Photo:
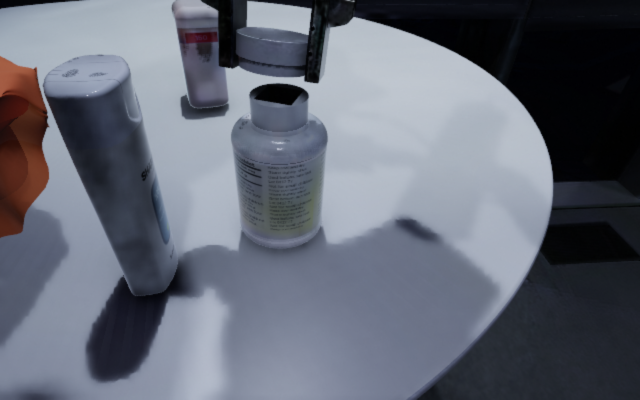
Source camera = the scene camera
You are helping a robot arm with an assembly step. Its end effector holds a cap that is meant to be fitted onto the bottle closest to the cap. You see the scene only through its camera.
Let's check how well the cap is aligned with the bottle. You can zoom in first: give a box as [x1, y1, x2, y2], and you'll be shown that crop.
[240, 20, 350, 130]
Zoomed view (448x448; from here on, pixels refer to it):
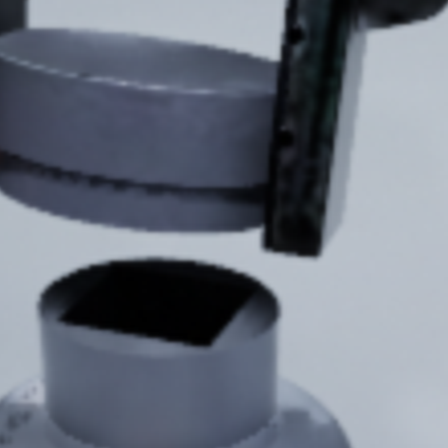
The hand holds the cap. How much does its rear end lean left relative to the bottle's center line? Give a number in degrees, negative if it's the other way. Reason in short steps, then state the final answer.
Lower end at [139, 195]
10 mm back along its center line: [144, 113]
If it were straight, that would be at [137, 115]
The difference has a component of 7.1 px right
At about 8.07 px/mm, that's 7.1 / 8.07 = 0.9 mm
Its rear end leans asin(0.9 / 10) = 5° that way, so its lower end points left
=> -5
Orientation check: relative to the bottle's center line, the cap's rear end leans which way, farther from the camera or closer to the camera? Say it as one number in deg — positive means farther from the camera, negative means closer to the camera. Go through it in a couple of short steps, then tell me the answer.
If it were straight, the cap would be seen about 71° from end-on
It's seen about 77° from end-on
Its rear end leans 77 - 71 = 6° farther from the camera, so its lower end points closer to the camera
=> 6
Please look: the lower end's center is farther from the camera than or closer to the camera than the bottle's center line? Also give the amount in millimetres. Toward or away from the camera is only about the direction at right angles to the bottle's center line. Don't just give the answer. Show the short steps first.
Lower end at [139, 195], bottle at [159, 304]
Gap along the axis ≈ 13.8 mm
Pushed straight on, it lands at [142, 298]
Its miss has a component of 5.9 px farther from the camera
Scale that way ≈ 3.04 px/mm
Offset = 5.9 / 3.04 = 1.9 mm
=> farther, 1.9 mm
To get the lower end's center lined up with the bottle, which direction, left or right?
right
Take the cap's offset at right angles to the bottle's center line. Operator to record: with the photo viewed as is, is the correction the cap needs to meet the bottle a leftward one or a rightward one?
Rightward
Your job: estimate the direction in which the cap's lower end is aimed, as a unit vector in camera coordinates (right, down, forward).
[-0.13, 0.85, 0.52]
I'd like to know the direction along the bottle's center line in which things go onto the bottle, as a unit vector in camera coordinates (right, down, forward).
[-0.05, 0.78, 0.63]
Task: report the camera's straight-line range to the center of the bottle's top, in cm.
21.1 cm
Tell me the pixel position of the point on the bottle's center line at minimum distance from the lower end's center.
[158, 201]
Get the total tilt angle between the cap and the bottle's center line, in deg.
9°
